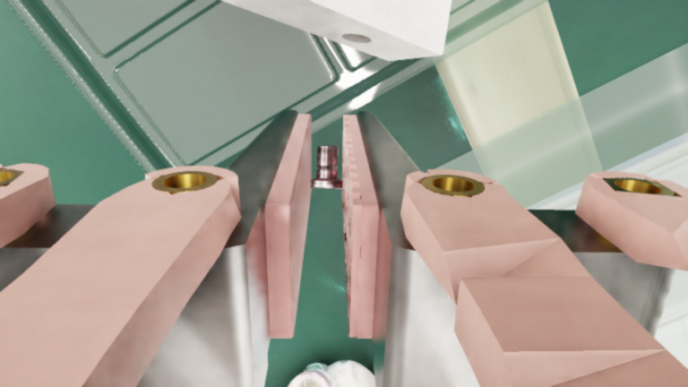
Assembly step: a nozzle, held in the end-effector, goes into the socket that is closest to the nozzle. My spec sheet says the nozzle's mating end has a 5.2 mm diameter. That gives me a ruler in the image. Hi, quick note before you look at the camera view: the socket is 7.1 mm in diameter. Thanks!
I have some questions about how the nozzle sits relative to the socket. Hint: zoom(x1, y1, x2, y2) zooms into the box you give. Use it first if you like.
zoom(220, 0, 440, 220)
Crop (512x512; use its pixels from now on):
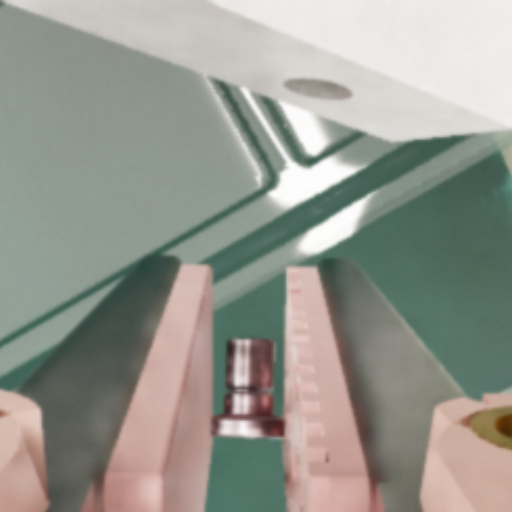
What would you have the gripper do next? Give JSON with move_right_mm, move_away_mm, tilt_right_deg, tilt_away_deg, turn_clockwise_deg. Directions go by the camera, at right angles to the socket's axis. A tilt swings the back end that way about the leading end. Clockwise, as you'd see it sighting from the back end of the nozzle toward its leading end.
{"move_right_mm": 3.0, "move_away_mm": -3.4, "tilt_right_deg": -7, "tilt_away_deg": 4, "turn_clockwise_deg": 0}
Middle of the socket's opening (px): [318, 89]
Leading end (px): [251, 340]
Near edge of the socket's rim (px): [320, 79]
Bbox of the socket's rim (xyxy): [283, 78, 352, 99]
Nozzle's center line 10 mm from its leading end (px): [248, 435]
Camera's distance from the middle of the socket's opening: 11.1 cm
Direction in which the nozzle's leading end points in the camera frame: [0.03, -1.00, 0.00]
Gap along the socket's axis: 26 mm
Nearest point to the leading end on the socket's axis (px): [279, 343]
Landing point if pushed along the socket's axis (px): [287, 93]
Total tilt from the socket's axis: 8°
